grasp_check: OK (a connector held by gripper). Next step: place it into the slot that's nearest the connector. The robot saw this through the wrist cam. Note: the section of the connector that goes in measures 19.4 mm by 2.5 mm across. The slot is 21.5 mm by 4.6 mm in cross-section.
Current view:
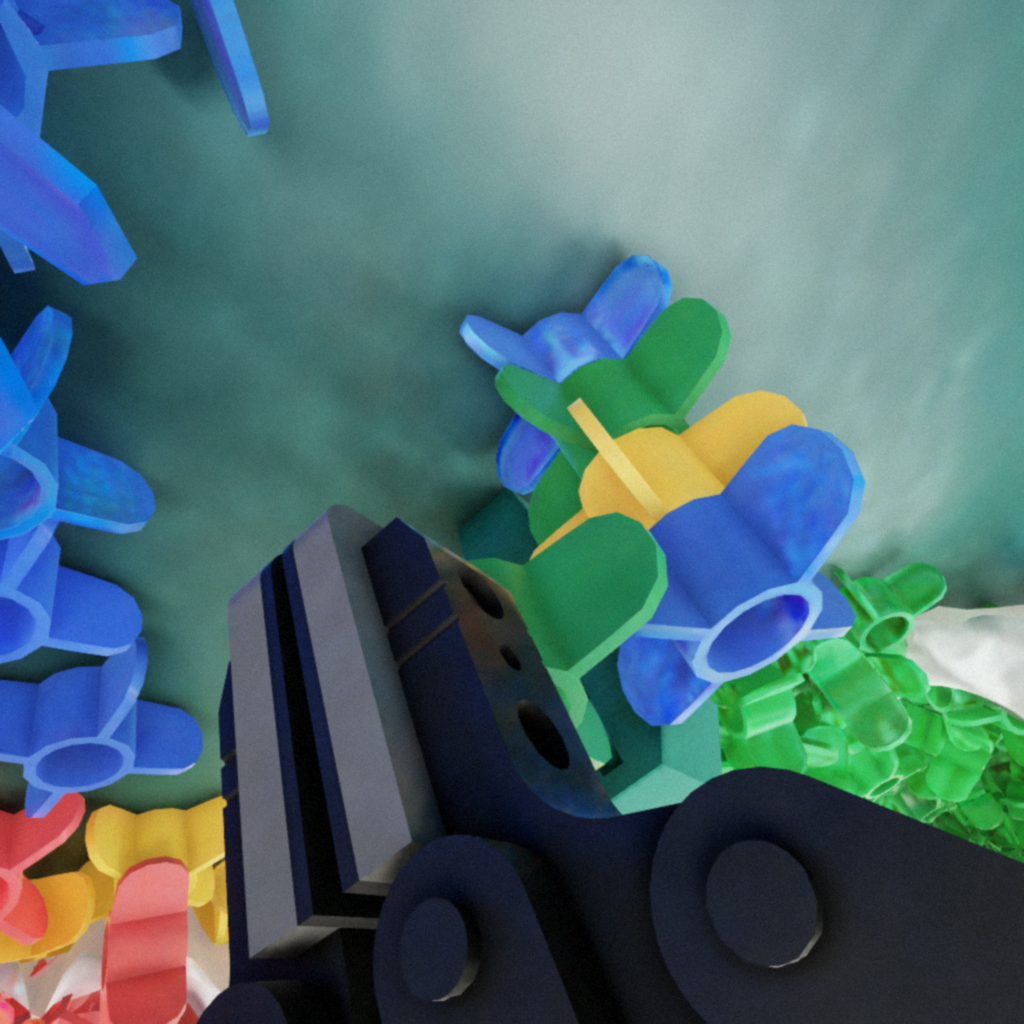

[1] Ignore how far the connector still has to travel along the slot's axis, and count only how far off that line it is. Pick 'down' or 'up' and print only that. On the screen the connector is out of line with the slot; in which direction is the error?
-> down
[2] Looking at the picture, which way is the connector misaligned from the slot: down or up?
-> Down
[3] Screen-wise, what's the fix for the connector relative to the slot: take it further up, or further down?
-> Take it further up on the screen.
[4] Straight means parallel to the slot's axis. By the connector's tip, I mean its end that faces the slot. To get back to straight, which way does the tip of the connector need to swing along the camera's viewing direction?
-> Away from the camera
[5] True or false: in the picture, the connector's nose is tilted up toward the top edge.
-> False
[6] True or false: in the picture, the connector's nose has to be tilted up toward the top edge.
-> True
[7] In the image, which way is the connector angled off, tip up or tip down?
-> Tip down
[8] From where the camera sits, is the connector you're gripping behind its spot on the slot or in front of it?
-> In front
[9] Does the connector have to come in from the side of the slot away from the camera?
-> No
